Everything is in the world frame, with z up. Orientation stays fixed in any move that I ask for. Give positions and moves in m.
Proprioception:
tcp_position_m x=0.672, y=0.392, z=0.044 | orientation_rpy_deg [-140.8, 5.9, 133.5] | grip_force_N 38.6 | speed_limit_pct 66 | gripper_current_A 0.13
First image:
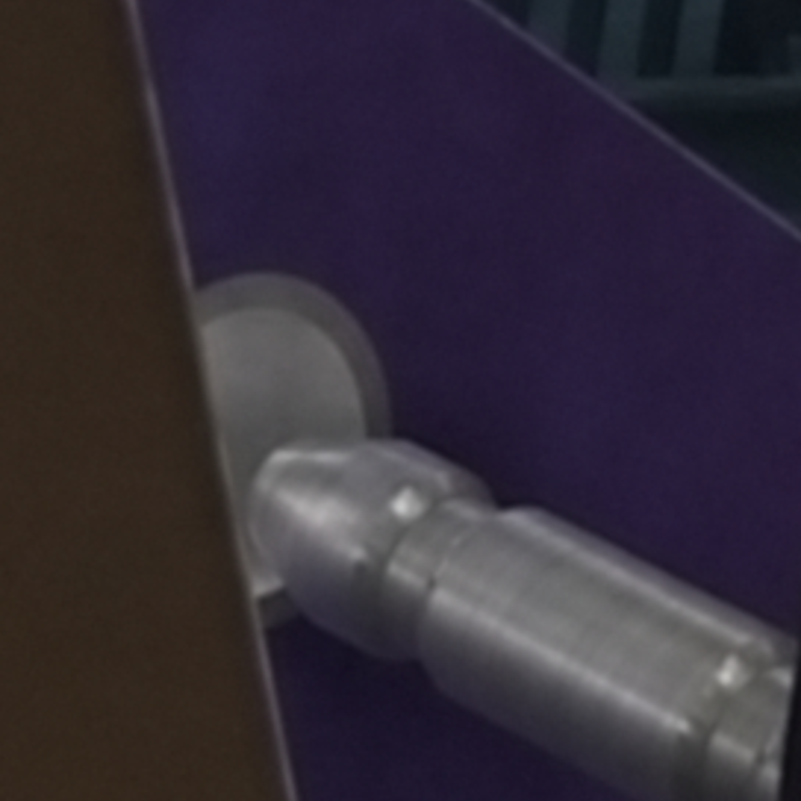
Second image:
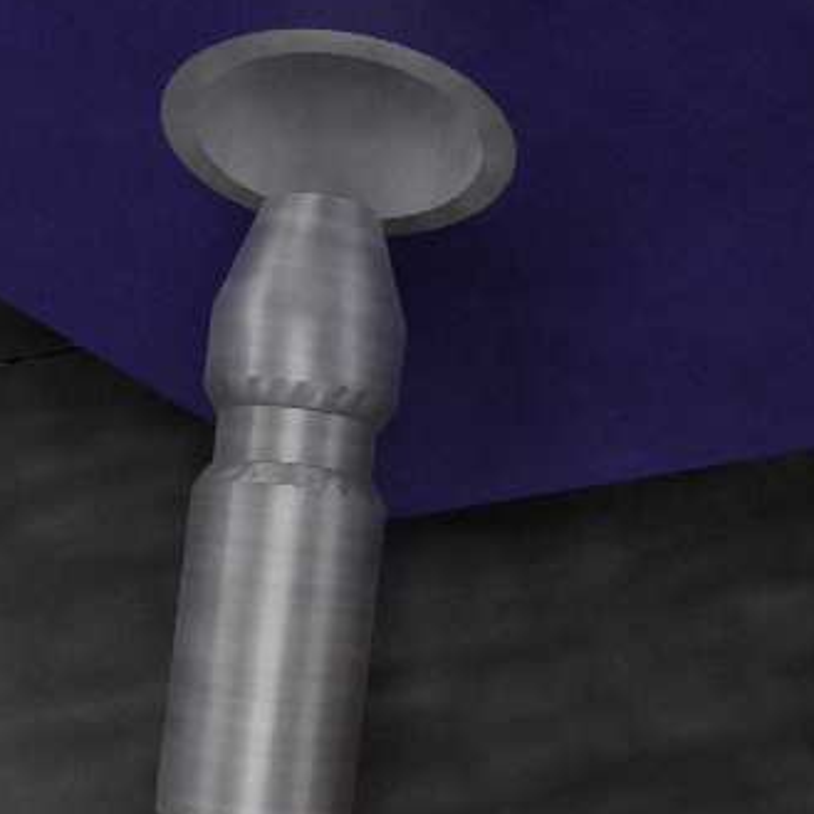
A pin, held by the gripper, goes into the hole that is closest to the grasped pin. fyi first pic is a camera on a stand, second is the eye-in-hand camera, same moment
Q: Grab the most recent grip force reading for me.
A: 38.6 N

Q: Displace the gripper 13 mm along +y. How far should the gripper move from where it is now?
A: x=0.000, y=0.013, z=0.000
